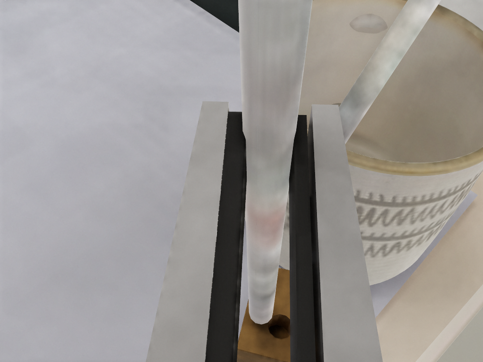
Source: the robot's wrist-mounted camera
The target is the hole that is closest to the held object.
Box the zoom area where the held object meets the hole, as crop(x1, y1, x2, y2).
crop(190, 232, 320, 362)
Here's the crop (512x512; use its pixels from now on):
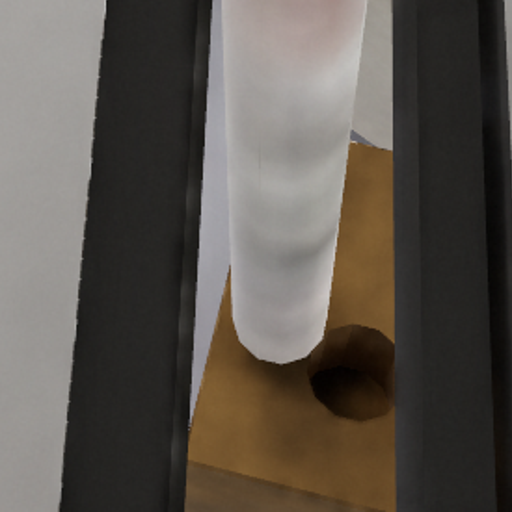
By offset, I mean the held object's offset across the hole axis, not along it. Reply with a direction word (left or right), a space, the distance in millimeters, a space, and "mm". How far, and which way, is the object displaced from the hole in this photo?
left 7.5 mm
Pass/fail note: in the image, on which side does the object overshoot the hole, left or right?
Left
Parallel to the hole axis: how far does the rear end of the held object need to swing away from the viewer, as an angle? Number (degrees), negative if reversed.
9
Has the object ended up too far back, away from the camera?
Yes
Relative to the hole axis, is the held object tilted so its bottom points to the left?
No
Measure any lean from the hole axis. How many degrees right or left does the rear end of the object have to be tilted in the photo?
2° right.
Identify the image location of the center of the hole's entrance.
[357, 372]
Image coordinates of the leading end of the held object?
[279, 321]
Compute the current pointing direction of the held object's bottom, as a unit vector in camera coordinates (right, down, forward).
[0.02, 0.48, 0.87]
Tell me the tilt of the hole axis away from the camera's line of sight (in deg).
22
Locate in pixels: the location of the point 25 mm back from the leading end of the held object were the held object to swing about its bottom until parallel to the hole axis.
[310, 193]
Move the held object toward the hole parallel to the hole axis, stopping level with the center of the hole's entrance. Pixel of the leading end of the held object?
[275, 337]
